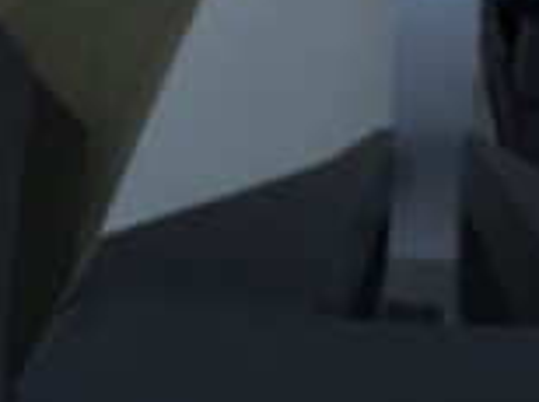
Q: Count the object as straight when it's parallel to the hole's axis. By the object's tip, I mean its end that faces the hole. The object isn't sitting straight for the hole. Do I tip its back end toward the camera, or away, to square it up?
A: Away
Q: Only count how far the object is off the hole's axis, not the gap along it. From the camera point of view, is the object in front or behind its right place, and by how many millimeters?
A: In front, 4.2 mm
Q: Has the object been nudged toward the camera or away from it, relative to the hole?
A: Toward it
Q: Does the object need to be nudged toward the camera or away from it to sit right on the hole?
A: Away from it
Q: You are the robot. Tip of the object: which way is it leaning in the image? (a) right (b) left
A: a
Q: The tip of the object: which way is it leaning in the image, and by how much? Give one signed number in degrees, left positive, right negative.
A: -6°
